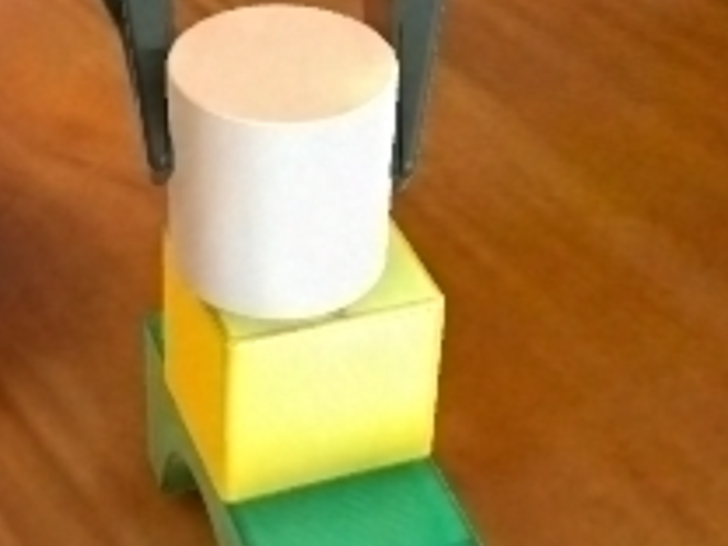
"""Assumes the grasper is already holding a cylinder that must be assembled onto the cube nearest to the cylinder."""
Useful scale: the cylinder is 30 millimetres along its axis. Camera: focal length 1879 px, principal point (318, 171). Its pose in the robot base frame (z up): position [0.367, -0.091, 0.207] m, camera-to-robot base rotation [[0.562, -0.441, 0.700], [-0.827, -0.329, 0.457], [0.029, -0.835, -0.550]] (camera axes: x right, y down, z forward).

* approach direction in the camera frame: [-0.03, 0.83, 0.55]
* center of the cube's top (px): (302, 257)
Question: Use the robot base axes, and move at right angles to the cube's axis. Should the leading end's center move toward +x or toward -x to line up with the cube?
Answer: +x
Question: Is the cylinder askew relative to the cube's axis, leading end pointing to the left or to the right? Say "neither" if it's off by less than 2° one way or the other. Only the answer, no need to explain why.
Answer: neither
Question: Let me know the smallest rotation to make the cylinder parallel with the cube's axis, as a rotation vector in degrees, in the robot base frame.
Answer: [-1, 1, 0]
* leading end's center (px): (278, 253)
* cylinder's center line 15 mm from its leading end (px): (280, 160)
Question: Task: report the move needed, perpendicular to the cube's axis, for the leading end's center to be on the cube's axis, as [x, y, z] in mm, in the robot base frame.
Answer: [2.3, -2.3, 0.0]
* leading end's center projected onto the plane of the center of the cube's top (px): (278, 259)
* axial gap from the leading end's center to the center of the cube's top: 0.001 m
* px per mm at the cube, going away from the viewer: 4.4
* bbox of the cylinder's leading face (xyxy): [170, 191, 385, 321]
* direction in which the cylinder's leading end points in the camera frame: [-0.03, 0.82, 0.57]
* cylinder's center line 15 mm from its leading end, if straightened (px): (280, 158)
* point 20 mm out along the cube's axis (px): (305, 130)
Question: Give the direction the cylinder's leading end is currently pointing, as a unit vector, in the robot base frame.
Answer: [0.02, 0.01, -1.00]
